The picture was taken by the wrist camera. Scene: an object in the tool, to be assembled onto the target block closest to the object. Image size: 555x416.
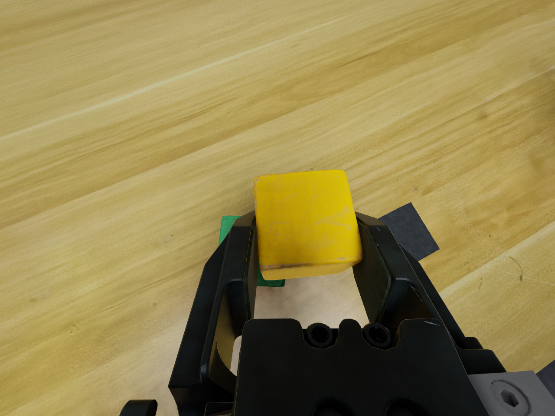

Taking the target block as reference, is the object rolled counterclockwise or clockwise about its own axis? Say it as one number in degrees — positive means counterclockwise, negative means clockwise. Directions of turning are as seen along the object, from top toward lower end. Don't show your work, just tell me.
8
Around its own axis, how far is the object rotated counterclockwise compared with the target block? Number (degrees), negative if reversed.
8
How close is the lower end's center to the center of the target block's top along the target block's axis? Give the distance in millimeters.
Hard to tell when looking along the axis: roughly 8 to 24 mm. A look from the side would settle it.
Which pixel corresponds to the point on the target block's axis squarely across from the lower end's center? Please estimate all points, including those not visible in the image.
(251, 246)
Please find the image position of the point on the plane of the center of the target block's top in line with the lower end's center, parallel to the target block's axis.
(294, 243)
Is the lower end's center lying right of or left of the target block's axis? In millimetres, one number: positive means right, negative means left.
24.7
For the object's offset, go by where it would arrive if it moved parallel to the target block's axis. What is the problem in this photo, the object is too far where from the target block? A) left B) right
B
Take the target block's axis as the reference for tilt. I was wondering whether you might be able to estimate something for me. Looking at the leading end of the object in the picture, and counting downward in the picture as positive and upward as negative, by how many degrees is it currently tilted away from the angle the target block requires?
+6°
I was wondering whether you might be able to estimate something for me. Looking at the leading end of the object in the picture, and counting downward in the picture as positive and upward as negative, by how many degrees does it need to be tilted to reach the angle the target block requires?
-6°
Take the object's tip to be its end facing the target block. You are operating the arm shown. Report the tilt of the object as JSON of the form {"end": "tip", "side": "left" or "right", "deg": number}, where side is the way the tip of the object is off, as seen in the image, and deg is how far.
{"end": "tip", "side": "right", "deg": 3}
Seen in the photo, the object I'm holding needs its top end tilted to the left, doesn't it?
No
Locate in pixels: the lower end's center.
(297, 239)
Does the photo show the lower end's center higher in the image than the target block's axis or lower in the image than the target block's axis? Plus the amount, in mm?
4.1 mm higher
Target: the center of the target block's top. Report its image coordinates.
(252, 249)
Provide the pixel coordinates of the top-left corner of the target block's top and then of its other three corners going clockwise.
(221, 214), (288, 218), (285, 287), (213, 284)
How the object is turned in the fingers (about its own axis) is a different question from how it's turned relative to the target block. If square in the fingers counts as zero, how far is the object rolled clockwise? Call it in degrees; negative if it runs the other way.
-5
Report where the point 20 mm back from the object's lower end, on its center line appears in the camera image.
(301, 229)
